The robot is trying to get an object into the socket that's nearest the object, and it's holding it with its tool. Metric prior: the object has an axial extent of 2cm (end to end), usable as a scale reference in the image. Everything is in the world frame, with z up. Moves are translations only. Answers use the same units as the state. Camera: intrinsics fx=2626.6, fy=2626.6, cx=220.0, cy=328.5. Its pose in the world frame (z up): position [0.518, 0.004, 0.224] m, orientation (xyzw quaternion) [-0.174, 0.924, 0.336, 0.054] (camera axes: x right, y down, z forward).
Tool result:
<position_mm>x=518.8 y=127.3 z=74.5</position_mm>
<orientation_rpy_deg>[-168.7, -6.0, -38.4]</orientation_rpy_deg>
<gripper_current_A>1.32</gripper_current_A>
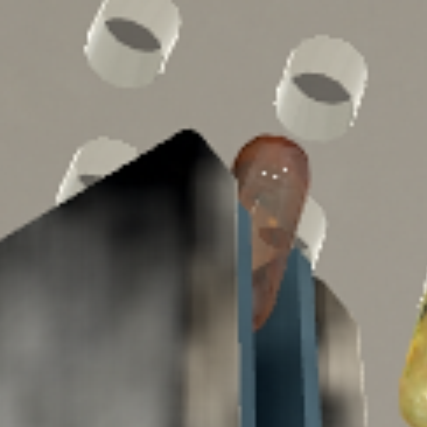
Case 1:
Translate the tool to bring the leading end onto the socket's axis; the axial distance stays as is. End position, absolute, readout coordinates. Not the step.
x=517.3 y=127.3 z=74.5
